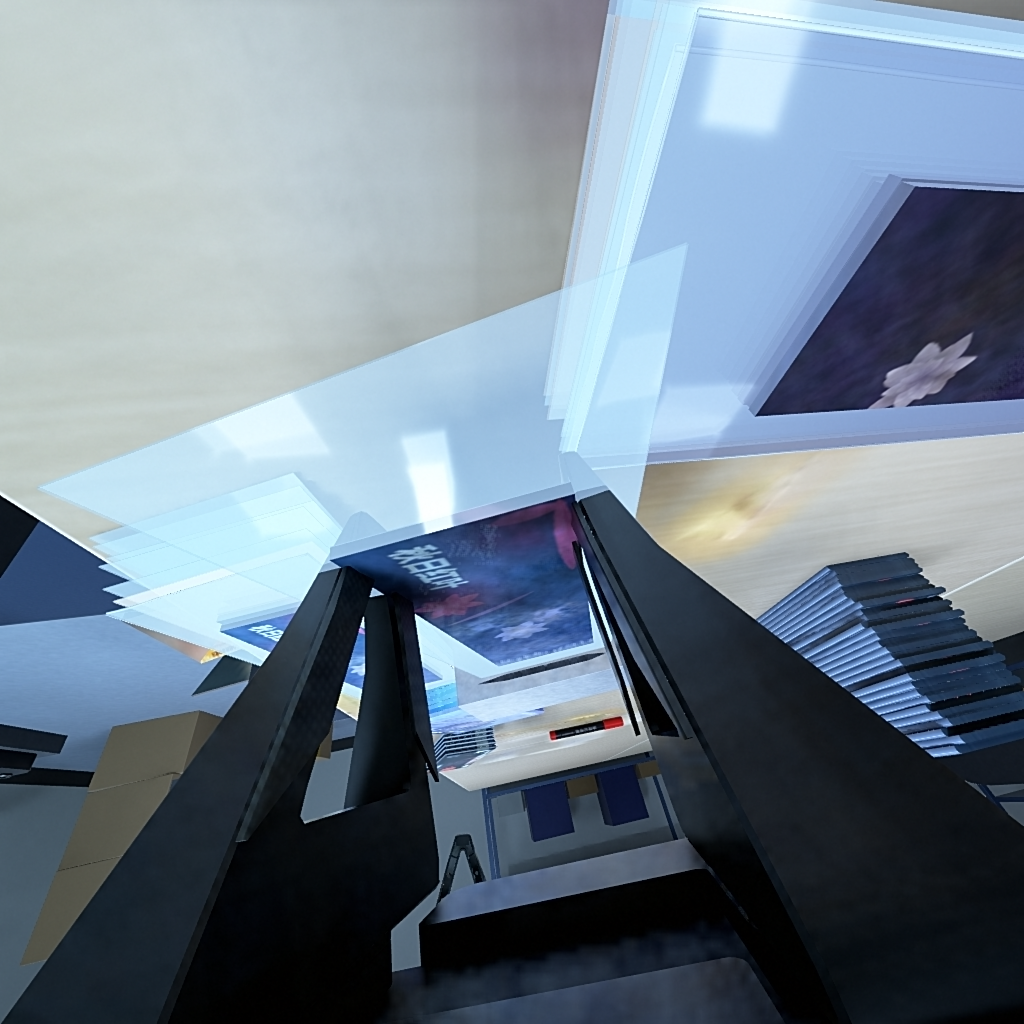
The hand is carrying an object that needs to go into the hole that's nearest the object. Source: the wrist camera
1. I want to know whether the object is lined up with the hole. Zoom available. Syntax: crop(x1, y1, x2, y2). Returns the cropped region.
crop(300, 200, 930, 830)
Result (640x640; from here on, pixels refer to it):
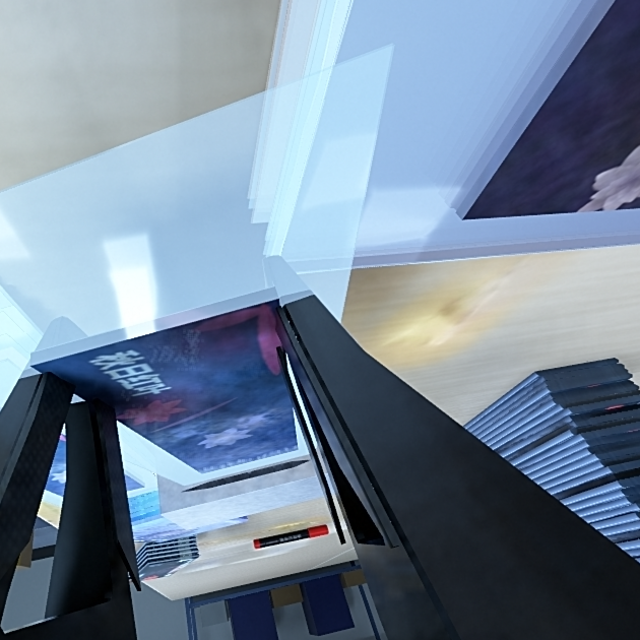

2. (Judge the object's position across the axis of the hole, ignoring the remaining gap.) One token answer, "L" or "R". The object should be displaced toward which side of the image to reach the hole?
L

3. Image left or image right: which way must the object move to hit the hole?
Image left

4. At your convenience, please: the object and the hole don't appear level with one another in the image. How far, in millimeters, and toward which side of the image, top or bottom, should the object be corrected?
Toward the bottom, 1 mm

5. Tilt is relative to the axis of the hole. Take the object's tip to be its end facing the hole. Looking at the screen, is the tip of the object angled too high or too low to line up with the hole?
Too high
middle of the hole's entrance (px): [245, 476]
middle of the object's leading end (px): [249, 469]
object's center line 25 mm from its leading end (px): [243, 461]
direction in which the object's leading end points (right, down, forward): [0.19, 0.49, 0.85]

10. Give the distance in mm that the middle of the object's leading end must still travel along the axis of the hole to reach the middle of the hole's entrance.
Unclear from nearly end-on: roughly 0 to 22 mm. A look from the side would settle it.
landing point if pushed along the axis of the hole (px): [251, 473]
